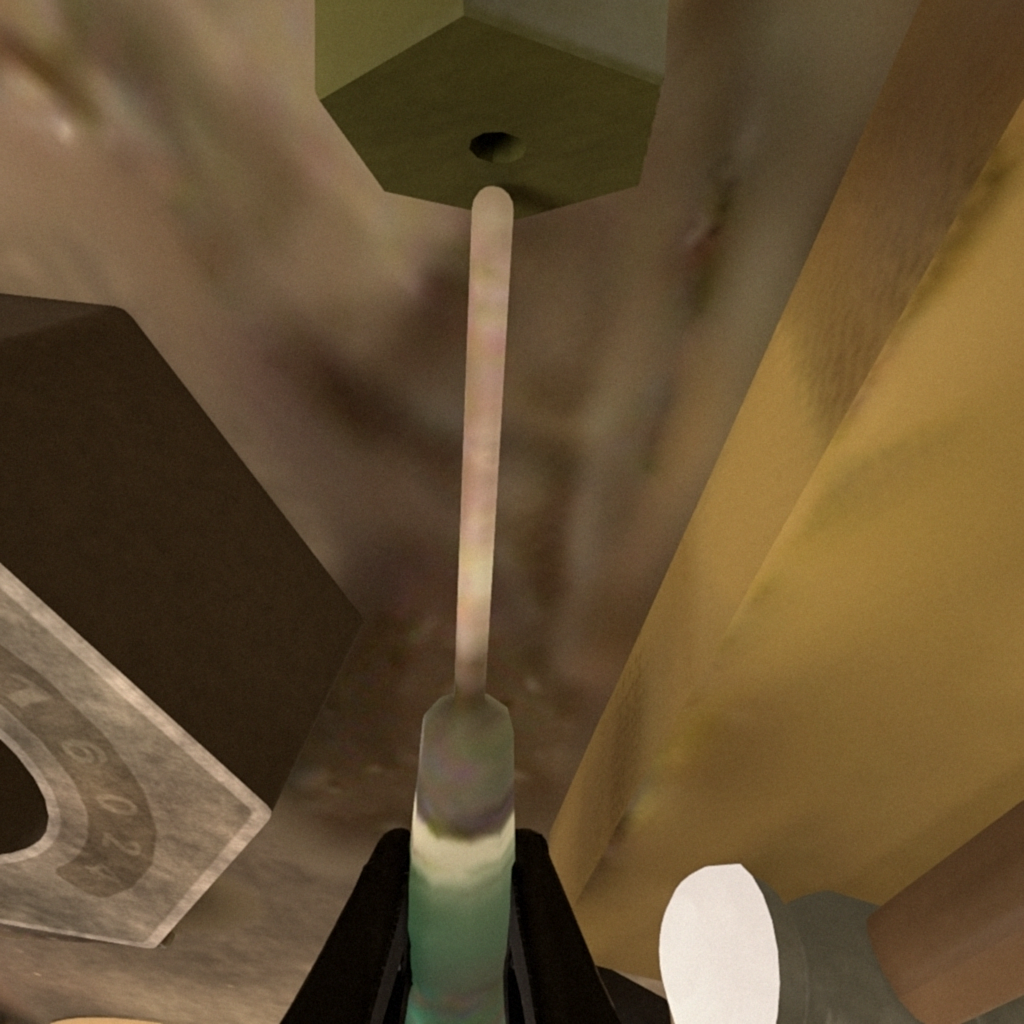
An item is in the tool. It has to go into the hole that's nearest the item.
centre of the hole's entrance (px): (497, 148)
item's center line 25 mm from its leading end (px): (481, 446)
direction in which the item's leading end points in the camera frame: [0.07, -0.94, -0.33]
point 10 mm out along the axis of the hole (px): (494, 271)
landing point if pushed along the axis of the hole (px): (494, 180)
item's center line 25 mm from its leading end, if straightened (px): (486, 452)
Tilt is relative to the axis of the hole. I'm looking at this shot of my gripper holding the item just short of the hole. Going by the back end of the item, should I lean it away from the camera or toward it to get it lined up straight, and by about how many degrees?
Toward the camera, 14°
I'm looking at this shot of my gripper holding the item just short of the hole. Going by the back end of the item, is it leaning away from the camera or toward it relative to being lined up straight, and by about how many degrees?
Away from the camera, 14°
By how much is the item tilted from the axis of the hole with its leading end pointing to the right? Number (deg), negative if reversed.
1
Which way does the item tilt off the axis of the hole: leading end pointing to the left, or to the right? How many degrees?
right, 1°
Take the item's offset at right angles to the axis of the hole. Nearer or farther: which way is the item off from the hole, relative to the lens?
Farther
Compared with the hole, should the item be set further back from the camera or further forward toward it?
Further forward
